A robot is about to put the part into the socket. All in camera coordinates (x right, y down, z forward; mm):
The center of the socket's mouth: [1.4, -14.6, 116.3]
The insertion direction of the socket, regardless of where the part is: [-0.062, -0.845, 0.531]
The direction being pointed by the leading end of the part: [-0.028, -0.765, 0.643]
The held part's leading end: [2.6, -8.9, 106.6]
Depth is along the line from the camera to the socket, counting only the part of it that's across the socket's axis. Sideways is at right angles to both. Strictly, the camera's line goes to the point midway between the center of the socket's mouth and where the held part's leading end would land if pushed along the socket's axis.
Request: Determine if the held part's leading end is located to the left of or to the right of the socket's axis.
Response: Right
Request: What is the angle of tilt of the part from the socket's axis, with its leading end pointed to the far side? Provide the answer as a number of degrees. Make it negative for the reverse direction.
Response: 8
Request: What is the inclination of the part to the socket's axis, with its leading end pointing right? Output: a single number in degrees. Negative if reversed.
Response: 1
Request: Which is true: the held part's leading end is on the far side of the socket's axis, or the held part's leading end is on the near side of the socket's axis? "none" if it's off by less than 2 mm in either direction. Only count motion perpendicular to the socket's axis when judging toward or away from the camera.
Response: Near side
